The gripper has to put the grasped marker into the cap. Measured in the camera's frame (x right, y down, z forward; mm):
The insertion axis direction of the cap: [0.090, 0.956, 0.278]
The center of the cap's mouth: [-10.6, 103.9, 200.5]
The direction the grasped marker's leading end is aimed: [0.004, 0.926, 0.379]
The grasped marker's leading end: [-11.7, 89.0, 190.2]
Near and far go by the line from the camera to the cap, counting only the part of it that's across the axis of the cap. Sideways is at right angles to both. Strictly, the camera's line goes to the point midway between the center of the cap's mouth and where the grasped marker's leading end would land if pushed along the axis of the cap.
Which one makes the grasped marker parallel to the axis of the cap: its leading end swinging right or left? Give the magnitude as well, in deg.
right, 4.0°
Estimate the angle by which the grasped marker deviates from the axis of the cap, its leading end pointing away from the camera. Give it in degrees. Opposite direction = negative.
+6.7
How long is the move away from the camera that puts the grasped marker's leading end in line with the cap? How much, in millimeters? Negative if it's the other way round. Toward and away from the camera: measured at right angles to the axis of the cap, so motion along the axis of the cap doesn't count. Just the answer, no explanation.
+5.8
